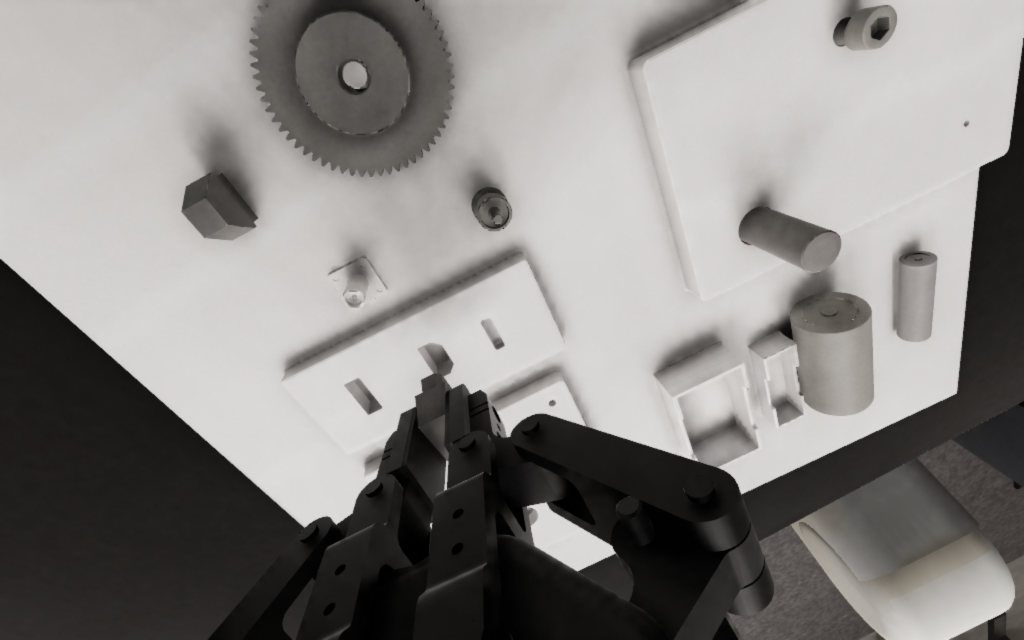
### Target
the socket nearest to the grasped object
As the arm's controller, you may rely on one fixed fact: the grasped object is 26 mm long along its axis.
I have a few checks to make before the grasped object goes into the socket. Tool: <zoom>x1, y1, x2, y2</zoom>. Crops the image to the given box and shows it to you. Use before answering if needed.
<zoom>370, 310, 500, 440</zoom>
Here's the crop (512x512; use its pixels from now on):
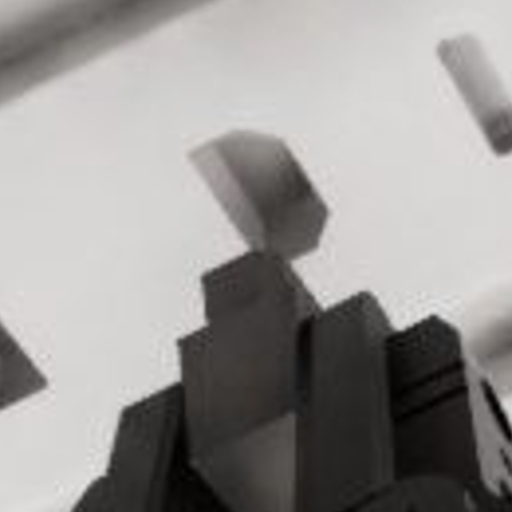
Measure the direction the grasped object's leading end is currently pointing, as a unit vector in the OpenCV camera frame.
[-0.24, -0.54, 0.81]
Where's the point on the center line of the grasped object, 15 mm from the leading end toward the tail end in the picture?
x=293, y=416
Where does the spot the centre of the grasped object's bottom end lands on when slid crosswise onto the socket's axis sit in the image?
x=276, y=324
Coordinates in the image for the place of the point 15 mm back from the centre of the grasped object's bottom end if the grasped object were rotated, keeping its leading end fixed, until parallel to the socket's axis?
x=284, y=404
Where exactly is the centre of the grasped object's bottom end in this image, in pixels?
x=276, y=310
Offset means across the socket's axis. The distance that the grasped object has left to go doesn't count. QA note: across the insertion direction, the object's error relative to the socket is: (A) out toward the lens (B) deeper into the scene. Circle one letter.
A
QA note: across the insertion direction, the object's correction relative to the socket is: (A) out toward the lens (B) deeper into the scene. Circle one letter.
B
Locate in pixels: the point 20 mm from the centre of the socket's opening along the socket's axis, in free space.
x=273, y=297
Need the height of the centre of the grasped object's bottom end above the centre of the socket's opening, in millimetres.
24.7 mm
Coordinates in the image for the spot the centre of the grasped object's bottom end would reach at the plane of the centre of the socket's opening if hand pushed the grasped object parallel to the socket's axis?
x=265, y=182
